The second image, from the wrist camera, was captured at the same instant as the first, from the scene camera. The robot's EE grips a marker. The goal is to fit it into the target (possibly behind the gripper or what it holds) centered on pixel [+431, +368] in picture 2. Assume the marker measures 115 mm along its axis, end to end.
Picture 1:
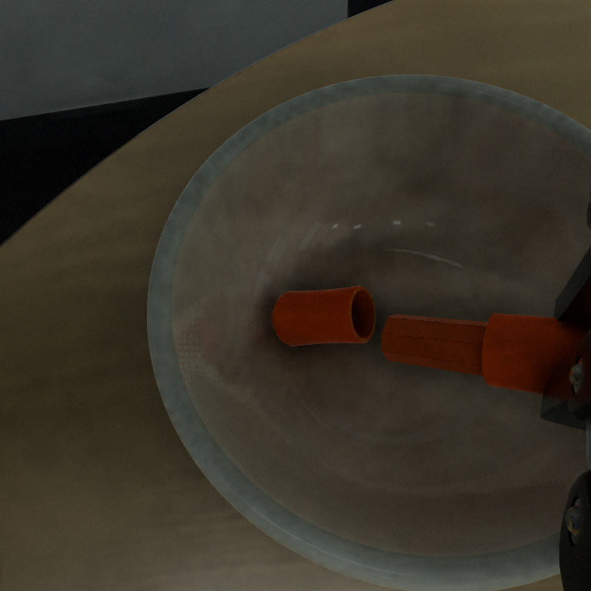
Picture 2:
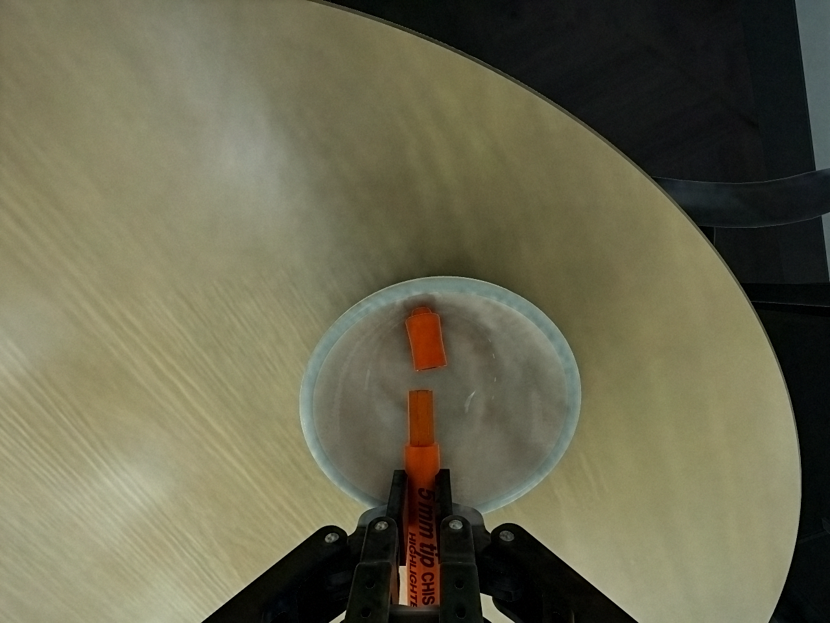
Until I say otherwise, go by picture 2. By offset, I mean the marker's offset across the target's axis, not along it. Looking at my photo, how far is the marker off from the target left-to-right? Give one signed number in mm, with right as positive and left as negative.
-7.9 mm
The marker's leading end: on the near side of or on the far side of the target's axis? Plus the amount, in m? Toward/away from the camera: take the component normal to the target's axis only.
Near side, 0.0003 m
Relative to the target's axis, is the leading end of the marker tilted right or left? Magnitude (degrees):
Right, 8 deg
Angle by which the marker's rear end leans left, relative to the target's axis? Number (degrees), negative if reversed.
8
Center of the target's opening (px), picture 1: (363, 314)
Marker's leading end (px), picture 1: (392, 337)
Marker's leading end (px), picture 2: (419, 390)
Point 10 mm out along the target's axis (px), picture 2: (434, 386)
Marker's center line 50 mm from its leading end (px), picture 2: (422, 492)
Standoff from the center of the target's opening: 0.0105 m
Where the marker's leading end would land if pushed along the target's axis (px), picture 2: (416, 370)
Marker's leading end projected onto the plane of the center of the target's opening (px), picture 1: (359, 338)
